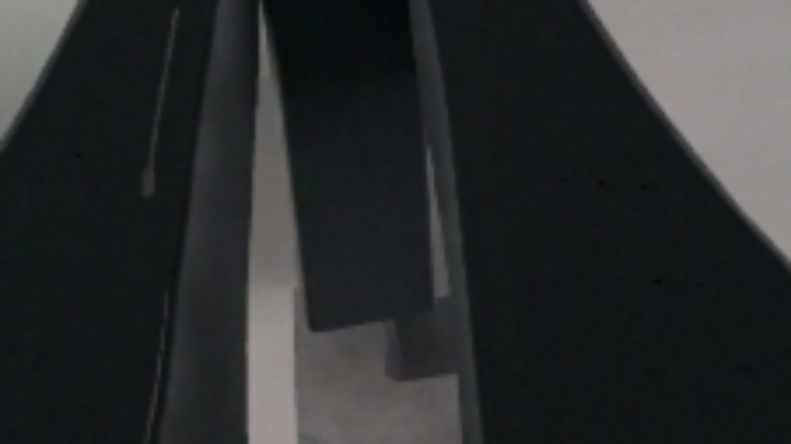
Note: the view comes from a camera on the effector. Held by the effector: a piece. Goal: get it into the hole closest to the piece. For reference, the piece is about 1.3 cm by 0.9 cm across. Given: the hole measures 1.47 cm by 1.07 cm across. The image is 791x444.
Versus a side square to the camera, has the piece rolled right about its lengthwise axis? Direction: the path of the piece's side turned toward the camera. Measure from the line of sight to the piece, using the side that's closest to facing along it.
yes
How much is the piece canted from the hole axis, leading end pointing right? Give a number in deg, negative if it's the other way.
-6
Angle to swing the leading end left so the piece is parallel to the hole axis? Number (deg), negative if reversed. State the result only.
-6
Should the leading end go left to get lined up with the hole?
no
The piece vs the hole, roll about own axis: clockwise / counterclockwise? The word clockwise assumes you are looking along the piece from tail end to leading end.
counterclockwise
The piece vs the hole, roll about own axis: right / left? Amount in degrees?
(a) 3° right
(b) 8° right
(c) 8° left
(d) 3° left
b
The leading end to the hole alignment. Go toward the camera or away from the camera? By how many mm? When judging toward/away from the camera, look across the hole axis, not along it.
away, 3.2 mm
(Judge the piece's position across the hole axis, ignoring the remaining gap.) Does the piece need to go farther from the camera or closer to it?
Farther from the camera, by 3.2 mm.
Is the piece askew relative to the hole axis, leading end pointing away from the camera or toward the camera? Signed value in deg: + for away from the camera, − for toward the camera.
1
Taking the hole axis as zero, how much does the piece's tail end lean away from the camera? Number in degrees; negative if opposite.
-1
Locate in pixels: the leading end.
x=365, y=294
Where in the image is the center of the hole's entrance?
x=450, y=333
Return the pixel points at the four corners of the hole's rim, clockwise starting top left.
x=379, y=305, x=512, y=285, x=526, y=363, x=386, y=384
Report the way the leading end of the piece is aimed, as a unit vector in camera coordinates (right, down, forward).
[0.09, 0.81, 0.58]
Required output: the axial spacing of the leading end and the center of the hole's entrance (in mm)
12.3 mm
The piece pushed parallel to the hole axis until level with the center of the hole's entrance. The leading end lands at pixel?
x=386, y=373
